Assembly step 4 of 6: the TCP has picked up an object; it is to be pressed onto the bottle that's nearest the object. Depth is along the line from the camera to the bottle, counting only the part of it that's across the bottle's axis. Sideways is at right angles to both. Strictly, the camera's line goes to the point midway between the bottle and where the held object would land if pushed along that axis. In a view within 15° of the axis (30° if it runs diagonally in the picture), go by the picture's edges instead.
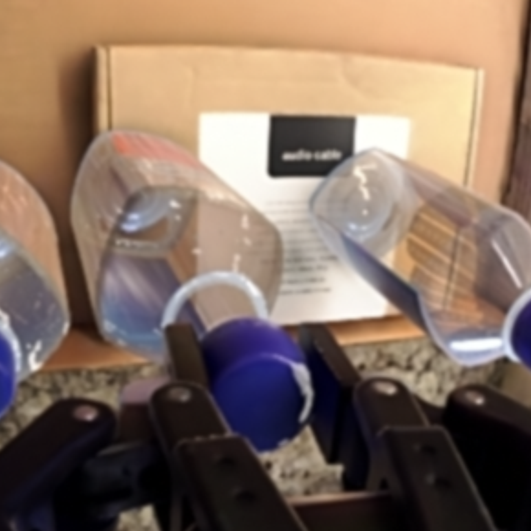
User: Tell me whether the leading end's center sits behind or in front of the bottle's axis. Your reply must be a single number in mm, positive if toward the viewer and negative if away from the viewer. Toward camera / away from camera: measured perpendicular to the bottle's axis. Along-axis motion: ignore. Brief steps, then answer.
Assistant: Leading end at (243, 367), bottle at (232, 351)
Gap along the axis ≈ 13.0 mm
Pushed straight on, it lands at (229, 344)
Its miss has a component of 8.4 px toward the viewer
Scale that way ≈ 2.95 px/mm
Offset = 8.4 / 2.95 = 2.8 mm
So: 2.8

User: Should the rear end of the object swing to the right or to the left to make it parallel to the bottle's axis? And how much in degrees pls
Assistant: Right, 3°

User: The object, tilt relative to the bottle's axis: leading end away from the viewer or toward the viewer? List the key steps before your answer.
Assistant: Leading end at (243, 367)
20 mm back along its center line: (259, 404)
If it were straight, that would be at (268, 409)
The difference has a component of 8.5 px toward the viewer
At about 3.22 px/mm, that's 8.5 / 3.22 = 2.6 mm
Its rear end leans asin(2.6 / 20) = 7° that way, so its leading end points away from the viewer
So: Away

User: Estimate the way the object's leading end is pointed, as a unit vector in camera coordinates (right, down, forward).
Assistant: [-0.04, -0.38, 0.93]
